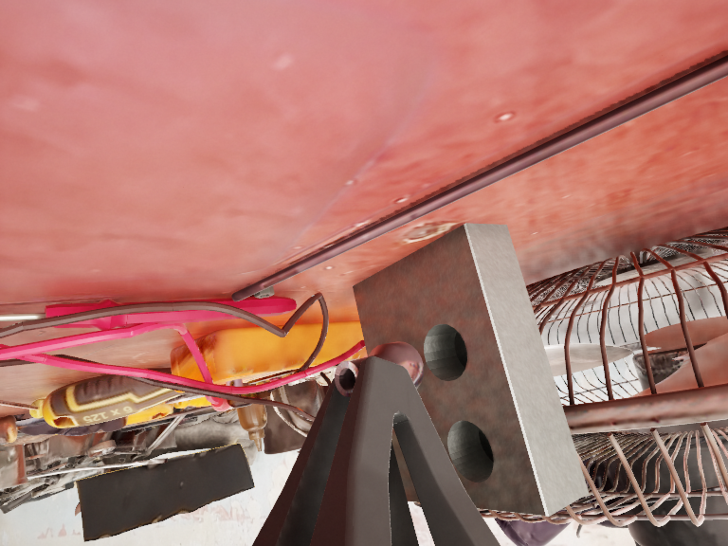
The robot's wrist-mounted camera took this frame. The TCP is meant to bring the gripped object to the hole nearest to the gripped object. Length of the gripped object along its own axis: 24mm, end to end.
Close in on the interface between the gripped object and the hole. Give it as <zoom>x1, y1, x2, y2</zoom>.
<zoom>290, 240, 540, 490</zoom>
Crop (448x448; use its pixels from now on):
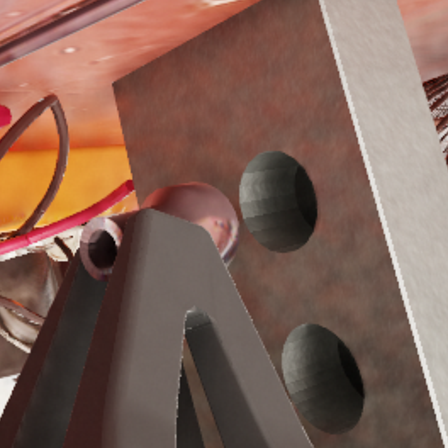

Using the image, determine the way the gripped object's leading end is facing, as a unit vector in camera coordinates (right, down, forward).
[0.69, 0.01, 0.72]

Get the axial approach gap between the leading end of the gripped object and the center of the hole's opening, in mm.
14 mm

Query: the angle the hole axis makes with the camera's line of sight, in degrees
46°

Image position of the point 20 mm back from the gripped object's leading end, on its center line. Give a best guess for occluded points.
[124, 244]

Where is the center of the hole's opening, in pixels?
[276, 202]

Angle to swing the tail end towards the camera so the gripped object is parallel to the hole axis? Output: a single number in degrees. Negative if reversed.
-11

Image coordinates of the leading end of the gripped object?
[206, 227]

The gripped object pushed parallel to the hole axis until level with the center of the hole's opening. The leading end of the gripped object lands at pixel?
[263, 215]

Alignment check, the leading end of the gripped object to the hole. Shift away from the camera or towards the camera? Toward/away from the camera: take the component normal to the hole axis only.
Towards
